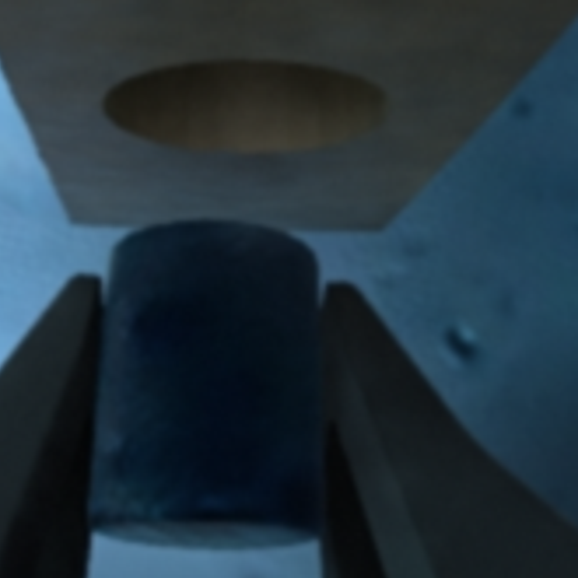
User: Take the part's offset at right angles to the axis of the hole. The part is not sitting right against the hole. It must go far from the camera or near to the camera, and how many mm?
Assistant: Near to the camera, by 19.6 mm.
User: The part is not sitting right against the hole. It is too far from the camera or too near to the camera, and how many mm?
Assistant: Too far from the camera, by 19.6 mm.
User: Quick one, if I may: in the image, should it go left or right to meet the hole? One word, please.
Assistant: right
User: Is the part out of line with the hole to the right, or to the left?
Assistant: left
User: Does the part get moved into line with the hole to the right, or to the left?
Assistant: right
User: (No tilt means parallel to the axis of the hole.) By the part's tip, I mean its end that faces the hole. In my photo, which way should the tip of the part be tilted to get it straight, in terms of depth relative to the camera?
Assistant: Toward the camera
